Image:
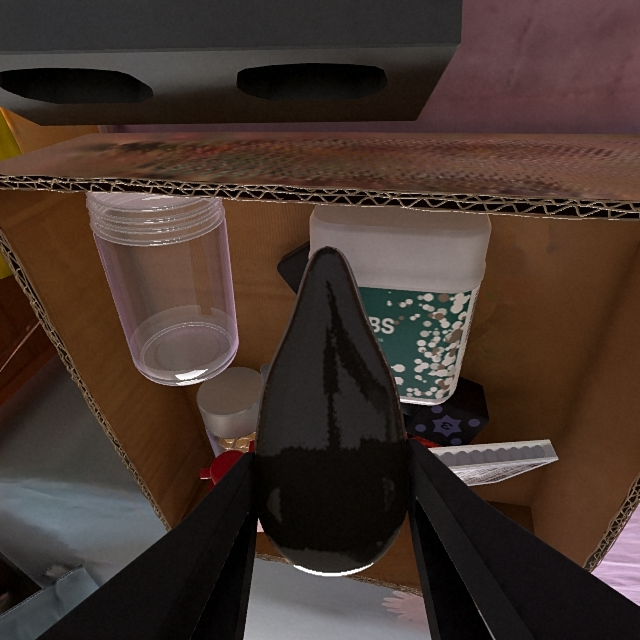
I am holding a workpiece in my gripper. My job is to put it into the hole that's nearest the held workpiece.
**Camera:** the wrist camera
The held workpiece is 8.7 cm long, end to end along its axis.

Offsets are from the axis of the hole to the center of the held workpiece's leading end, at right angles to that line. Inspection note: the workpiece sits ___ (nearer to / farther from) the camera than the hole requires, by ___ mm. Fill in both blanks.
Nearer to, 3.0 mm

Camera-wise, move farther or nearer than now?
Farther

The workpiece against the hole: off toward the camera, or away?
toward the camera

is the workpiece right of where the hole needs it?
yes

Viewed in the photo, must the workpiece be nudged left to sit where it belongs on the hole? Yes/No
Yes

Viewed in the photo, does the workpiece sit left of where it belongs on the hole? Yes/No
No

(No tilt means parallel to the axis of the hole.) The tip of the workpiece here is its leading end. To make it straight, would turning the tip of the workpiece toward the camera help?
Yes
